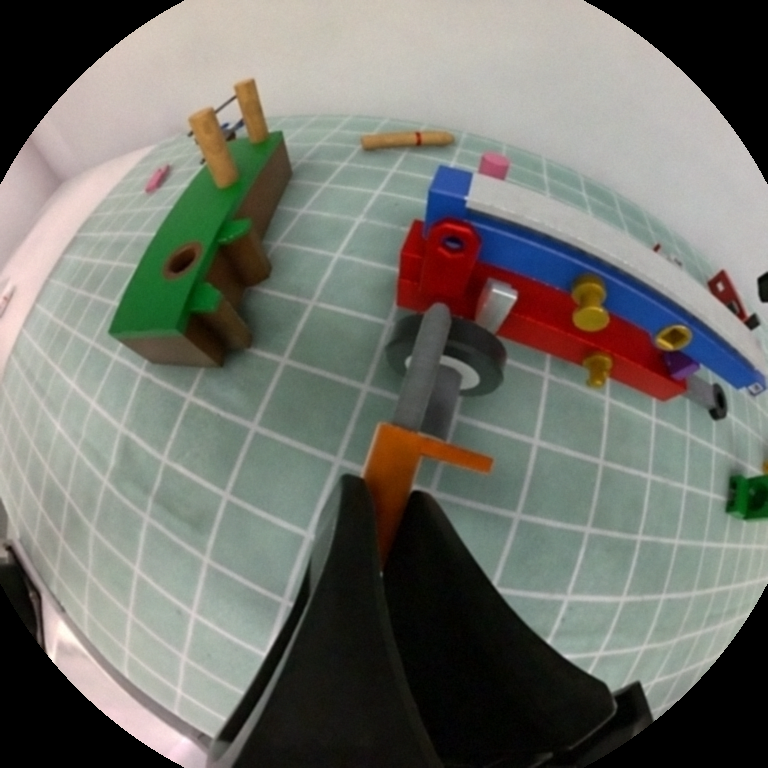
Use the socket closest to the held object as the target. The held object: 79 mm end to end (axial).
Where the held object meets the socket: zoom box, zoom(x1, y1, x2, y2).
zoom(350, 190, 560, 400)
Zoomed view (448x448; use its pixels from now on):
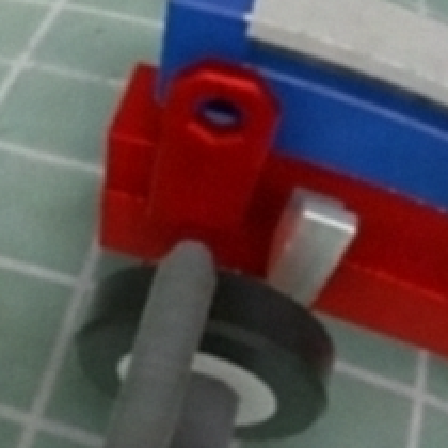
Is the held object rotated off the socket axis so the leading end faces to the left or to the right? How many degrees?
1° right
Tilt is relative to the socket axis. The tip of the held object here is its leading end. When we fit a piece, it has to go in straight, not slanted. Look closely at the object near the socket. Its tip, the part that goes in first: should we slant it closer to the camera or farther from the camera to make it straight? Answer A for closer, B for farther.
B
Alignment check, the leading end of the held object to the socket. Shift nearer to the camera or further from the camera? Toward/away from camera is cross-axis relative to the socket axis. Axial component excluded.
further
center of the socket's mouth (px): [218, 121]
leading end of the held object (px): [194, 248]
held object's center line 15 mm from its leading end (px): [165, 347]
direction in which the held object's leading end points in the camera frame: [0.31, -0.94, 0.16]
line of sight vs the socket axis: 43°
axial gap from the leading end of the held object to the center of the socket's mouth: 29 mm
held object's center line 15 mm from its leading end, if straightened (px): [169, 341]
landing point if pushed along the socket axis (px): [230, 113]
